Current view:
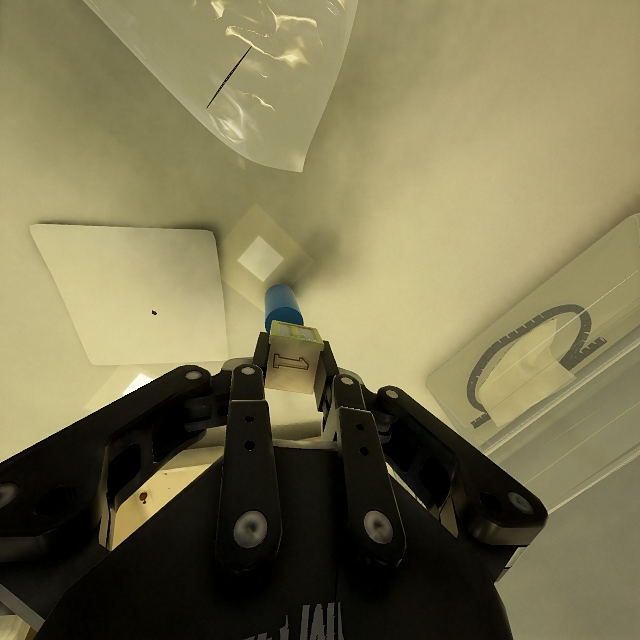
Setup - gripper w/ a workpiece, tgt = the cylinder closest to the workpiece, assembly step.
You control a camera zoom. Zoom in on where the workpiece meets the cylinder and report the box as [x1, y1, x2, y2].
[220, 260, 350, 390]
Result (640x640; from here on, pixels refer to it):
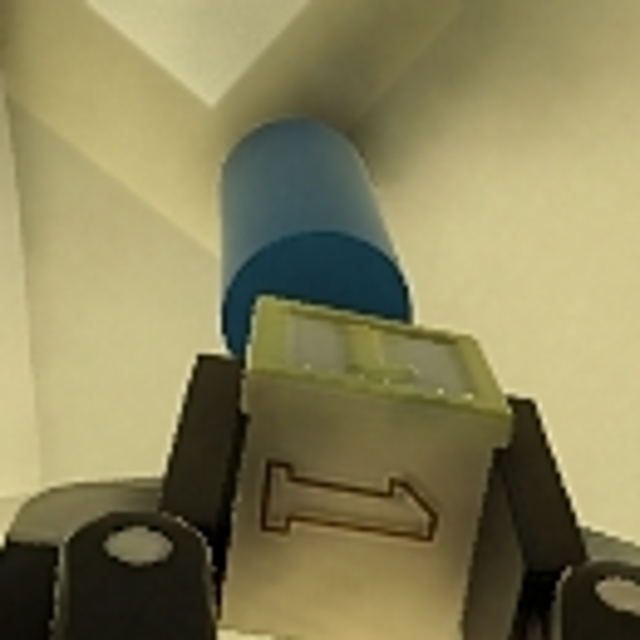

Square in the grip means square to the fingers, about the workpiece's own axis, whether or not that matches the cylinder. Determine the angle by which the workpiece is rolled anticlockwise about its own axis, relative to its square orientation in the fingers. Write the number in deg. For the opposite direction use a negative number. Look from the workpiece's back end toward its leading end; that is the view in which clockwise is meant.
-2

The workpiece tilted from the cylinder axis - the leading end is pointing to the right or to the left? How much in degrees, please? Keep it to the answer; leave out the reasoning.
Right, 2°

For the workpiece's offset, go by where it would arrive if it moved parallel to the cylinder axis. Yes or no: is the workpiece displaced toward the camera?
No

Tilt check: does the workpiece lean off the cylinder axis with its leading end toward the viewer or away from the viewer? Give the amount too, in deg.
Away, 11°
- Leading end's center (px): (348, 424)
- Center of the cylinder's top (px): (318, 320)
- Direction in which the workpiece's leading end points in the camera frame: [-0.15, -0.24, 0.96]
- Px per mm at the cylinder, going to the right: 6.7
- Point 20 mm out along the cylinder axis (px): (329, 383)
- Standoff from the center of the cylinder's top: 27.9 mm
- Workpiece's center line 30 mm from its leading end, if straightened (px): (375, 562)
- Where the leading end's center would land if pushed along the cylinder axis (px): (330, 331)
